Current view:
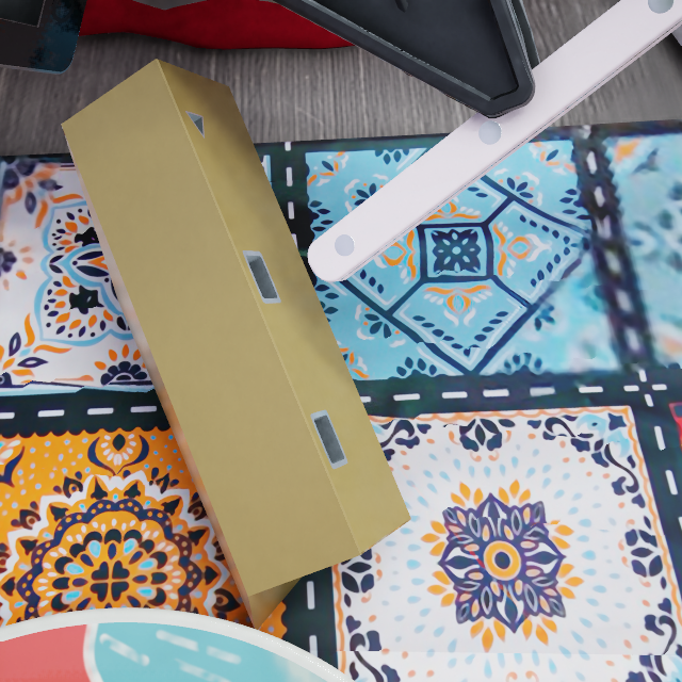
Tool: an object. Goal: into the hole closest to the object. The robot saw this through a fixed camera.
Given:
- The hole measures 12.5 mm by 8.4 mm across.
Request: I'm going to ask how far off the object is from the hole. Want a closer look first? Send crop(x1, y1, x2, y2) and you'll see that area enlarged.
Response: crop(220, 150, 450, 380)
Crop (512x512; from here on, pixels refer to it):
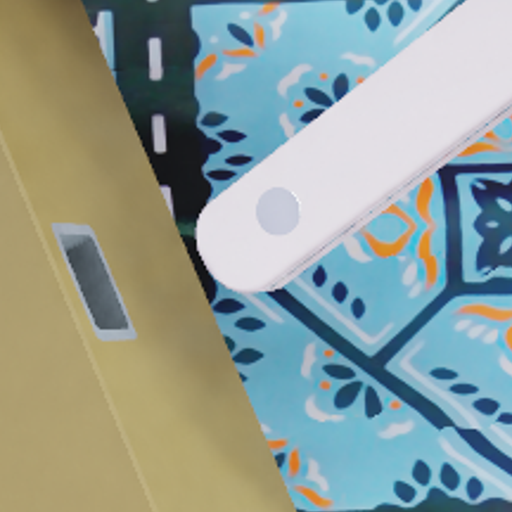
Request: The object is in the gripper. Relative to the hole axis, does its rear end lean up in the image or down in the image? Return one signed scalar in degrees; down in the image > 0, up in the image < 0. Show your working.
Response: Leading end at (218, 267)
30 mm back along its center line: (417, 113)
If it were straight, that would be at (438, 151)
The difference has a component of 43.5 px up in the image
At about 8.98 px/mm, that's 43.5 / 8.98 = 4.8 mm
Its rear end leans asin(4.8 / 30) = 9° that way, so its leading end points down in the image
Answer: -9
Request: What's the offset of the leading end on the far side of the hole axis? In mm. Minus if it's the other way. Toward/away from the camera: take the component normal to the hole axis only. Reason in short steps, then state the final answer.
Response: Leading end at (218, 267), hole at (94, 281)
Gap along the axis ≈ 14.1 mm
Pushed straight in, it lands at (122, 317)
Its miss has a component of 7.5 px away from the camera
Scale that way ≈ 3.59 px/mm
Offset = 7.5 / 3.59 = 2.1 mm
Answer: +2.1
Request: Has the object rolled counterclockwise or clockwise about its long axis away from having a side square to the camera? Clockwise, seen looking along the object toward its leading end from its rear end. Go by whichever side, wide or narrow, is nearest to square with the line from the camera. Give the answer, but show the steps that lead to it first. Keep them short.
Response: Across its leading end, its midline runs from (198, 236) to (238, 298)
Square to the camera, that would run from (195, 237) to (240, 296)
So it's rolled about 12° clockwise
Answer: Clockwise
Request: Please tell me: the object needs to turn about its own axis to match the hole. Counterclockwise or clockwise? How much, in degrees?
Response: Clockwise, 3 degrees
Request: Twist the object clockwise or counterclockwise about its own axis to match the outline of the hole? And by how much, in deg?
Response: Clockwise, 3 degrees
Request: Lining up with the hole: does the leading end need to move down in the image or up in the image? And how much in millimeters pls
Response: Up, 5.3 mm
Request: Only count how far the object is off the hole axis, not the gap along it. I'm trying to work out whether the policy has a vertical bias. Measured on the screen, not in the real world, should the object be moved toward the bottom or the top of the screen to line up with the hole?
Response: Top
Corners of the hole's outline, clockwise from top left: (57, 233), (91, 235), (130, 328), (97, 329)
